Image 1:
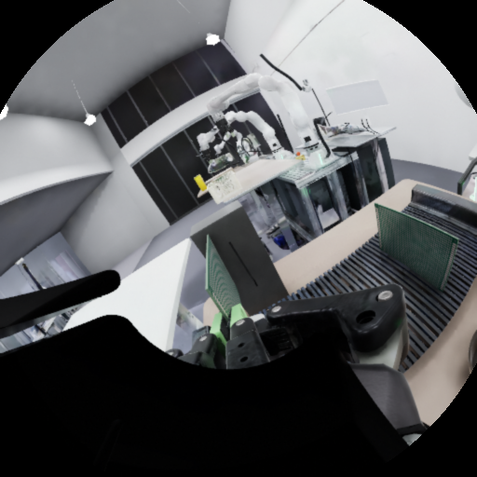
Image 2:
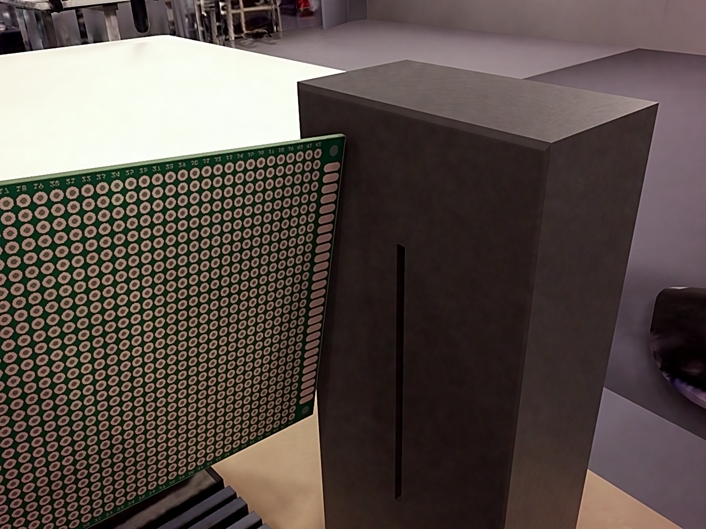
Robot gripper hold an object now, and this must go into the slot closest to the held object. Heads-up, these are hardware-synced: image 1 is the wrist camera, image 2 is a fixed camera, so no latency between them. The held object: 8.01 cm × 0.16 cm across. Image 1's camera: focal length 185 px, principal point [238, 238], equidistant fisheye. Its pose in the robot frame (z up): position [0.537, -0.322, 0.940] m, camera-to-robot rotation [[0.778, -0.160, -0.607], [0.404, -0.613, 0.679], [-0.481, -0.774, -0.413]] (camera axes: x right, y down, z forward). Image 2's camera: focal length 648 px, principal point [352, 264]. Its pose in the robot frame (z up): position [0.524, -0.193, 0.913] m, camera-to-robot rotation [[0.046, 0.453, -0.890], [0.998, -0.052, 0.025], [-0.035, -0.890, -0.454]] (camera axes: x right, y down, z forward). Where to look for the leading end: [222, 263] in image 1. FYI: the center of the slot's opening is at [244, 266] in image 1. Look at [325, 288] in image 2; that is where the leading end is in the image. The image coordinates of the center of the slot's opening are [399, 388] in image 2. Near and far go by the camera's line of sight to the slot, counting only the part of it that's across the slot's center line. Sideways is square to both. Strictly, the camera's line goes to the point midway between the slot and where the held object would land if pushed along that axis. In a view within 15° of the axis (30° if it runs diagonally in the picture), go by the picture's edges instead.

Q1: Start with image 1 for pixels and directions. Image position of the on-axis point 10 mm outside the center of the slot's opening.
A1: [246, 270]
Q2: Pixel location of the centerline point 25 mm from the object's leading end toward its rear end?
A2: [224, 271]
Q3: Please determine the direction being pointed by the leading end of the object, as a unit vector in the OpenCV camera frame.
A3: [-0.15, -0.27, 0.95]
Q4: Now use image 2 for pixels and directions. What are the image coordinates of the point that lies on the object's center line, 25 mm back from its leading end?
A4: [243, 317]
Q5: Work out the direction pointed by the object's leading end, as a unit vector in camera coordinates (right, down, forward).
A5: [0.72, -0.23, 0.65]
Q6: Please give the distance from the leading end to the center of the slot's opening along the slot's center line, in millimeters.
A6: 6.3
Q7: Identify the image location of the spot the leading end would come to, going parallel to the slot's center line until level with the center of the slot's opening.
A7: [344, 280]
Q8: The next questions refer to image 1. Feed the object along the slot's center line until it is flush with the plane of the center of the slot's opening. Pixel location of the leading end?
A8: [222, 260]
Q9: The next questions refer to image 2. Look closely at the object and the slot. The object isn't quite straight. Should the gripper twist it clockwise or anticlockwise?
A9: anticlockwise
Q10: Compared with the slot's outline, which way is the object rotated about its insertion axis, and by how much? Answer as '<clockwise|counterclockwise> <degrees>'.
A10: clockwise 5
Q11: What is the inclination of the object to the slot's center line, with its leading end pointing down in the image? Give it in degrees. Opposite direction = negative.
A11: +3
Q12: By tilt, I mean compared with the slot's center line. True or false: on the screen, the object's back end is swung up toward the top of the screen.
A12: True
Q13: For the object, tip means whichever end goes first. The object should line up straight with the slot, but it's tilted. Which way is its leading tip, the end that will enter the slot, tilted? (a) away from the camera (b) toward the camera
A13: a
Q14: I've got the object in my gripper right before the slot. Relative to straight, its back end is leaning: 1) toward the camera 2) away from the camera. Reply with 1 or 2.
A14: 1
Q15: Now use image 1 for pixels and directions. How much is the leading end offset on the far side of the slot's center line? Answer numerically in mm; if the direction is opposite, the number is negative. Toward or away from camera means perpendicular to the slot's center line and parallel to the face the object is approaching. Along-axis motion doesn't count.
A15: -17.5
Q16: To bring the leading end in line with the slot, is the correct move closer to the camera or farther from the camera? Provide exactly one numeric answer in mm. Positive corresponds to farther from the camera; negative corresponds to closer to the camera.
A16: +17.5
